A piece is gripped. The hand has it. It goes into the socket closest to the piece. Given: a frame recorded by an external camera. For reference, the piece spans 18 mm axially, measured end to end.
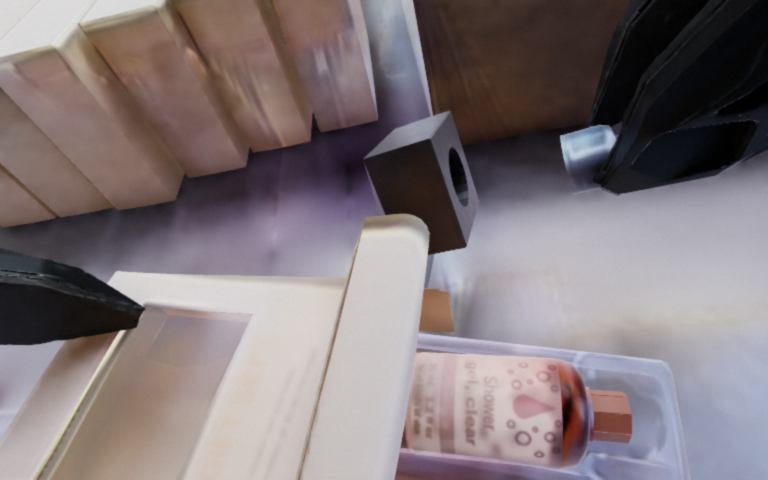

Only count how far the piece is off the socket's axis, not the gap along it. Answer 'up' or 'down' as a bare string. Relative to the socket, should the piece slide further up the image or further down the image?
up
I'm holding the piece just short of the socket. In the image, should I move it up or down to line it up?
up
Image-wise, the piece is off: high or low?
Low
